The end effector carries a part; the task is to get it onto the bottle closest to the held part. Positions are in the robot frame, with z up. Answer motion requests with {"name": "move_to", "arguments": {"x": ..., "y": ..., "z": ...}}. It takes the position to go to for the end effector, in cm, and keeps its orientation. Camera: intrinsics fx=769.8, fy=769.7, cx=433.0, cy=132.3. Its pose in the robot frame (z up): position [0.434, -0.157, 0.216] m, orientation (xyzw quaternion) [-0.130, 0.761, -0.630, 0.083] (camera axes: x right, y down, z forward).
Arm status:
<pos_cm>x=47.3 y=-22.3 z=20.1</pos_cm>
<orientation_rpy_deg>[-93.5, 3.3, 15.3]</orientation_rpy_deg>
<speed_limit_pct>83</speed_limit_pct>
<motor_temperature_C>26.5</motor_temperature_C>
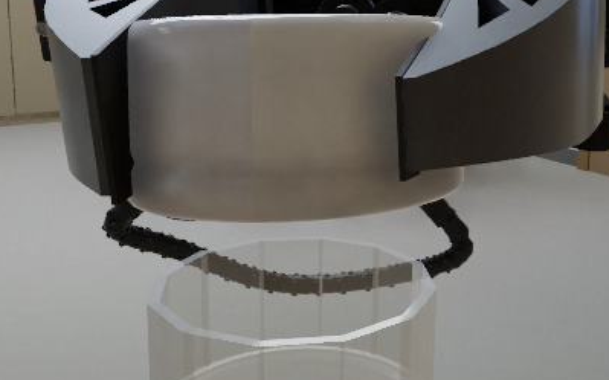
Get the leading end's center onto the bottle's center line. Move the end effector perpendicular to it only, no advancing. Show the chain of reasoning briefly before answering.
Now at x=47.3 y=-22.3 z=20.1
Move by x=-0.1 y=0.2 z=0.0
x: 47.3 - 0.1 = 47.2
y: -22.3 + 0.2 = -22.1
z: 20.1 + 0.0 = 20.1
So: {"name": "move_to", "arguments": {"x": 47.2, "y": -22.1, "z": 20.1}}
